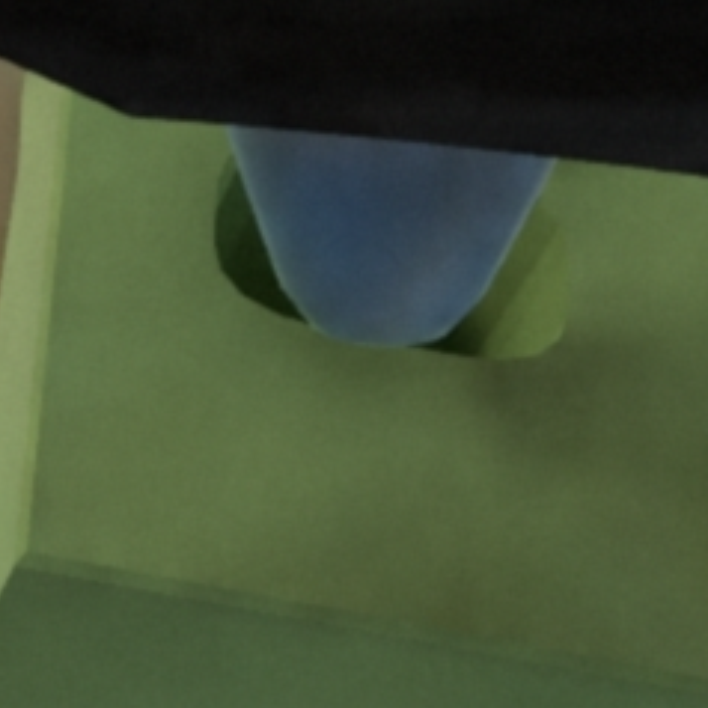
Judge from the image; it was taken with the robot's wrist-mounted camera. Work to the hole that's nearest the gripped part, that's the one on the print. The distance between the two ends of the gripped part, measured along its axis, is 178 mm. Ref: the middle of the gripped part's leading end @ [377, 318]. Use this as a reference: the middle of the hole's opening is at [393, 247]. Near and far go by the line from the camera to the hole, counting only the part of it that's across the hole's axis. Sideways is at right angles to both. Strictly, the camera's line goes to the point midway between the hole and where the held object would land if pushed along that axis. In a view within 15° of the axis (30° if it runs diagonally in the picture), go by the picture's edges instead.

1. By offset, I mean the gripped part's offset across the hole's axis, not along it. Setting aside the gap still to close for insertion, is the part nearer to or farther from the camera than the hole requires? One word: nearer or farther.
nearer

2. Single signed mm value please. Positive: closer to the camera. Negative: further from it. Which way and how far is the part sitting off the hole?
6.4
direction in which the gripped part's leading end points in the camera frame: [-0.04, 0.70, 0.72]
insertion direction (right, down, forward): [-0.30, 0.63, 0.72]
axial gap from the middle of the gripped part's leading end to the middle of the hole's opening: 4.5 mm
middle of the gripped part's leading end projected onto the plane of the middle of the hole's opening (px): [339, 380]
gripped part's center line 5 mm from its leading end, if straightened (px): [421, 244]
